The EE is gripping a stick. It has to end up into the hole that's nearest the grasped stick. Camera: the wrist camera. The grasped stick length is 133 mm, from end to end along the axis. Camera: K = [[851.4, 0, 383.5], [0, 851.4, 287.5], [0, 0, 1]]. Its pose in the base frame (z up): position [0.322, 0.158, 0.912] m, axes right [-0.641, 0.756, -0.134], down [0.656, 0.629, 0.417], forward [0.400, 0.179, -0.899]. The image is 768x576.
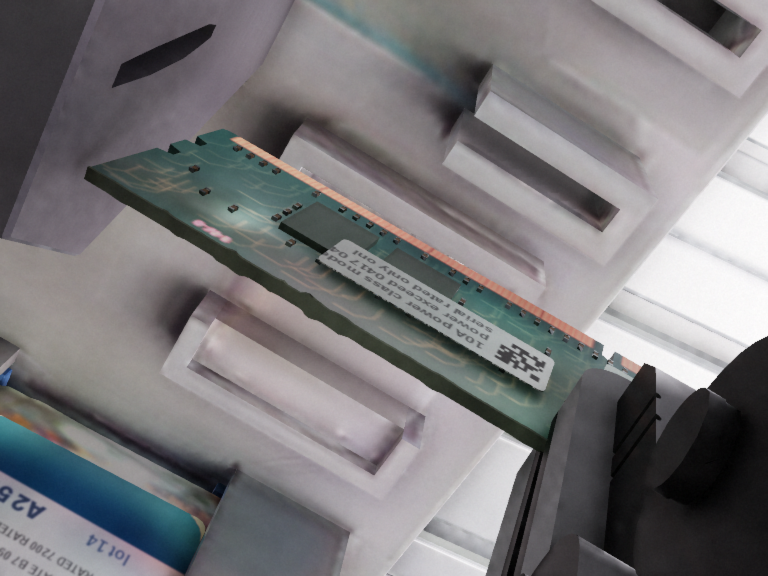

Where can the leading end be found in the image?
[162, 149]
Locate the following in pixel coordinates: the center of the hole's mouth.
[170, 53]
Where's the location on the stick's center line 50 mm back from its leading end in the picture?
[513, 355]
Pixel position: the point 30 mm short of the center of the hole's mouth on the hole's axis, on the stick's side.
[383, 182]
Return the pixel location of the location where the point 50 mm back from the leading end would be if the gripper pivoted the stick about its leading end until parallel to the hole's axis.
[500, 349]
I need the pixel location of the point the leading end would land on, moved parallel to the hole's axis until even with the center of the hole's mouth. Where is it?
[131, 130]
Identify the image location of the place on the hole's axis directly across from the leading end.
[202, 72]
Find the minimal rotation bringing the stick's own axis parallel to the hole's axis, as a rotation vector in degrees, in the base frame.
[-12, -2, -6]
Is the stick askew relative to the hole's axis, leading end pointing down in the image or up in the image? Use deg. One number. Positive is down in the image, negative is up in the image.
0.9
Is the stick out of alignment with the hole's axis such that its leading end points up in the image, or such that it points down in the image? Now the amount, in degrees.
Down, 0.9°
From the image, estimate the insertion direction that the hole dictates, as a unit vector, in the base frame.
[0.17, -0.98, 0.00]
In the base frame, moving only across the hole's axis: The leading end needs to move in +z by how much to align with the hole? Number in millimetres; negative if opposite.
-1.8
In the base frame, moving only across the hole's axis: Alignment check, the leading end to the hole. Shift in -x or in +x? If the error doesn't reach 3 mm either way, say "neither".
-x
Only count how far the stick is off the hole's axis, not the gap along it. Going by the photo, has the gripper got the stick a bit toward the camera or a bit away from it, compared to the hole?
A bit away from the camera, 2.3 mm.
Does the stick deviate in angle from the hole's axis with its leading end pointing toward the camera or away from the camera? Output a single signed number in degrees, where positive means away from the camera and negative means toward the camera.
13.5
